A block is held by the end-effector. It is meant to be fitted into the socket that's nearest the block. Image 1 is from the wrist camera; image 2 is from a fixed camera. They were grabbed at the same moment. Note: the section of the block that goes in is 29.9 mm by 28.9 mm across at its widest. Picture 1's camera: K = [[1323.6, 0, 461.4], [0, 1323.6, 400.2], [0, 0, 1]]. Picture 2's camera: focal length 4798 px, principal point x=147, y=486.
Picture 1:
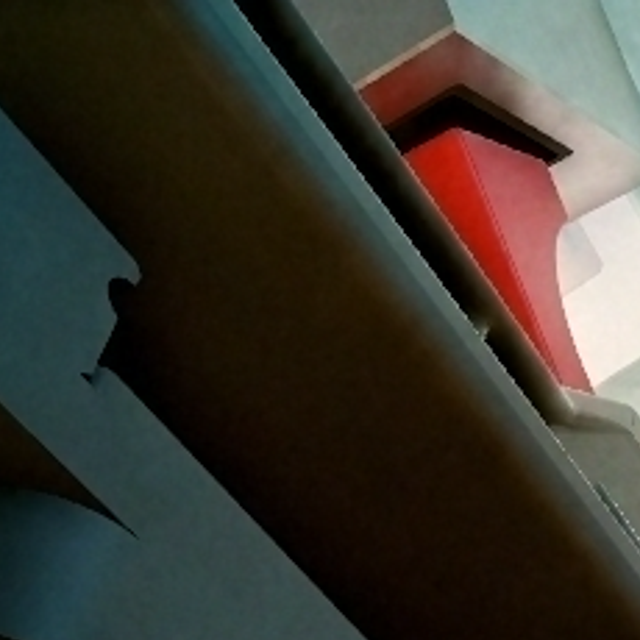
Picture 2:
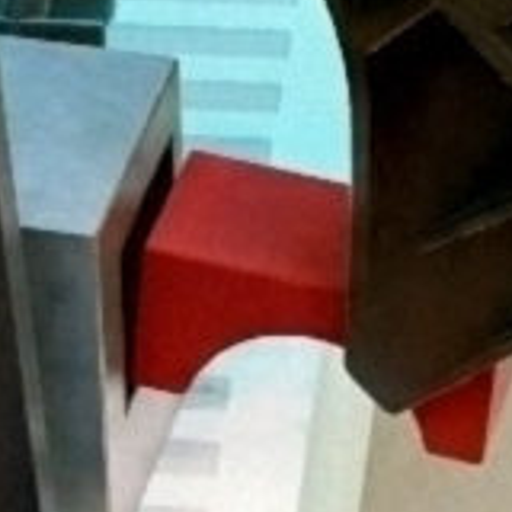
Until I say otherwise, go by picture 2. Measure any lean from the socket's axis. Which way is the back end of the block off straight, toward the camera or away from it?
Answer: Away from the camera, by 3°.

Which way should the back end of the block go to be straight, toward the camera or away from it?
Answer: Toward the camera, by 3°.

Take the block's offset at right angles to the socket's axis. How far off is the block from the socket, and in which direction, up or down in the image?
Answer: 1.7 mm up

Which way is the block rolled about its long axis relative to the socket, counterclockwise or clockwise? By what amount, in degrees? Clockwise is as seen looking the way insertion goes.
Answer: Clockwise, 1 degree

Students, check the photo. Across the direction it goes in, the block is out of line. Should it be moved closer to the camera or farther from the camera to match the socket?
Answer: Farther

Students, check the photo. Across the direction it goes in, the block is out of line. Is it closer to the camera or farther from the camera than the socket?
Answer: Closer
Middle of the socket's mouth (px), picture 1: x=407, y=186
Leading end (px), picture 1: x=405, y=196
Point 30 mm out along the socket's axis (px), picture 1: x=482, y=397
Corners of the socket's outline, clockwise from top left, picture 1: x=240, y=219, x=453, y=93, x=560, y=155, x=371, y=258
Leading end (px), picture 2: x=160, y=265
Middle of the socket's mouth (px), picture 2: x=149, y=274
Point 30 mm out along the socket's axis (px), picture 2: x=324, y=297
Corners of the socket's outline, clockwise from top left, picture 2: x=170, y=143, x=176, y=292, x=127, y=405, x=120, y=254
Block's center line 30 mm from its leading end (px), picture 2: x=335, y=304
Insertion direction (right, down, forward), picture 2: [-0.97, -0.14, 0.22]
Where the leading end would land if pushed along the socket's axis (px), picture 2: x=148, y=263
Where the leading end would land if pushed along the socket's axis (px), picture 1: x=400, y=182

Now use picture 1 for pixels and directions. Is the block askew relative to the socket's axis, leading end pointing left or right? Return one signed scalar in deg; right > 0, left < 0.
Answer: -2

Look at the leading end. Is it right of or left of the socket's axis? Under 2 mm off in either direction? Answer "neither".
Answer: neither
